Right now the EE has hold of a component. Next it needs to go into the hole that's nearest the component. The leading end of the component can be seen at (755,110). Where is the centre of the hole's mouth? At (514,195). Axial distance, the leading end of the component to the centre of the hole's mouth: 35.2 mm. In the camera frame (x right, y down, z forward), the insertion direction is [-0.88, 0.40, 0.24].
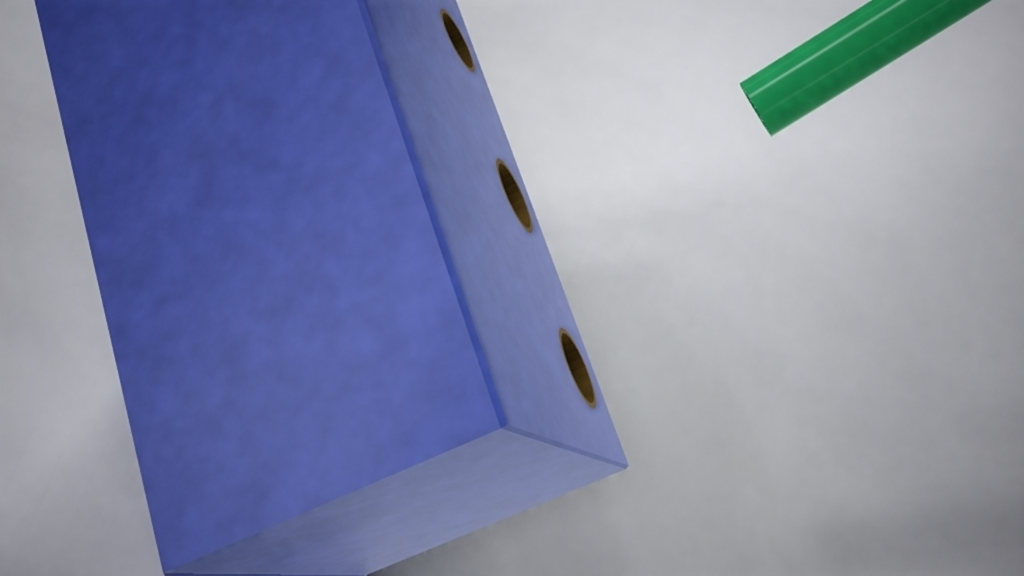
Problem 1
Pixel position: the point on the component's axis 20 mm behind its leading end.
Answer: (887,30)
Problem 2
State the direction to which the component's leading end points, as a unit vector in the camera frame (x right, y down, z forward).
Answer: [-0.84, 0.50, 0.21]
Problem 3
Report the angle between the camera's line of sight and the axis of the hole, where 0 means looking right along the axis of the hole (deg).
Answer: 78.0 degrees
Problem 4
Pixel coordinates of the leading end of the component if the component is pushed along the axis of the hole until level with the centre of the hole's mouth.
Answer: (527,218)
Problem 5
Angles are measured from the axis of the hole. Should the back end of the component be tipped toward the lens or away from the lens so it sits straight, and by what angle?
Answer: Toward the lens, 2.3°
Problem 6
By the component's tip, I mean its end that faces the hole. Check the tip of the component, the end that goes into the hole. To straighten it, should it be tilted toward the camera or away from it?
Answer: Away from it
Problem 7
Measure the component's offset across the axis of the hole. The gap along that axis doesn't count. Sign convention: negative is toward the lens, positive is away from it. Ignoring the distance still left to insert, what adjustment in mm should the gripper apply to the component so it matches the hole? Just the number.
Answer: -1
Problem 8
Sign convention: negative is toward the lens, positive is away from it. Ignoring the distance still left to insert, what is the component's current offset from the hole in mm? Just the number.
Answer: 1
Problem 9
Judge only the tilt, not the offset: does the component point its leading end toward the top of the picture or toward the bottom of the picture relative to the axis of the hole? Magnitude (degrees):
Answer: down, 6.0 degrees
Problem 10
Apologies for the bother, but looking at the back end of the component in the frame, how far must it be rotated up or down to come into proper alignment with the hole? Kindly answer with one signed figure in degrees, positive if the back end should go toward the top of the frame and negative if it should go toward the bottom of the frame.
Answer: -6.0°
